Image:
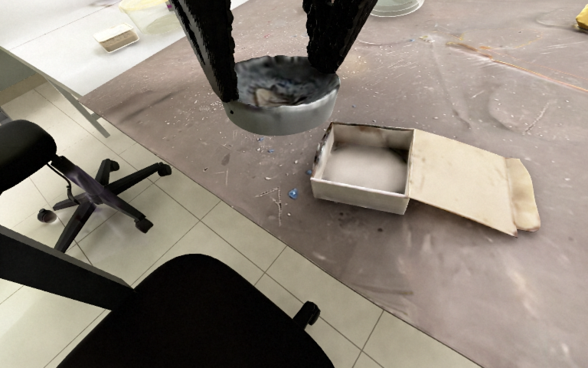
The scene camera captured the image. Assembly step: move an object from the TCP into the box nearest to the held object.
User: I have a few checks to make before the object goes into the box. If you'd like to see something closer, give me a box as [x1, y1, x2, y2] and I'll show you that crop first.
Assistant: [120, 0, 470, 350]
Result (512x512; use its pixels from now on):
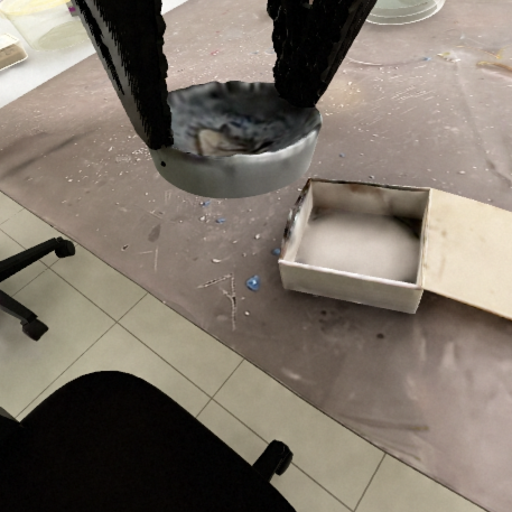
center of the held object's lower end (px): (232, 155)
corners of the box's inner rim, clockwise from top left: (310, 178), (431, 189), (421, 285), (280, 261)
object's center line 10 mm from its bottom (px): (230, 125)
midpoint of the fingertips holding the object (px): (230, 124)
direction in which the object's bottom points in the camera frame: [0.00, 0.69, 0.73]
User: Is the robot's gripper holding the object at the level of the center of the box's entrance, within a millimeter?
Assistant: no
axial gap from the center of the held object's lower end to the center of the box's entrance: 45.2 mm
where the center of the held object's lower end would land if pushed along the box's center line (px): (255, 249)
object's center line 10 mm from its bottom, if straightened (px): (225, 127)
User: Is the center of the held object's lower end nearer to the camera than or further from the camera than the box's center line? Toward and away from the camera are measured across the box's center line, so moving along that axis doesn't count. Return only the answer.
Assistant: nearer
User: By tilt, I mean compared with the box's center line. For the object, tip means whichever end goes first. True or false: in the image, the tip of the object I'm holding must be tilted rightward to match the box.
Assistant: True
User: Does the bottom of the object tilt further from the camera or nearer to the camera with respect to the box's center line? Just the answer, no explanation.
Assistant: nearer
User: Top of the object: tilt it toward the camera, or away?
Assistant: Toward
